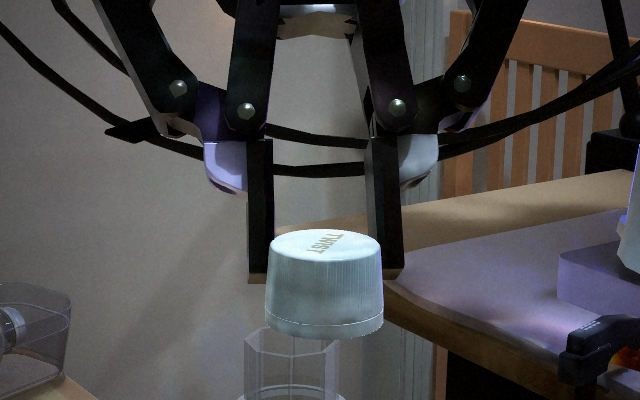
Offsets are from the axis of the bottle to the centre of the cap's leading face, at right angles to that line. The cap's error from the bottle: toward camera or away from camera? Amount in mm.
Toward camera, 10 mm.
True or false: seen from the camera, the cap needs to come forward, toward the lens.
False
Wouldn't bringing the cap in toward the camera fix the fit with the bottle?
No
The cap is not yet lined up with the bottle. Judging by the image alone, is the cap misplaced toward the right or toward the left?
Toward the right
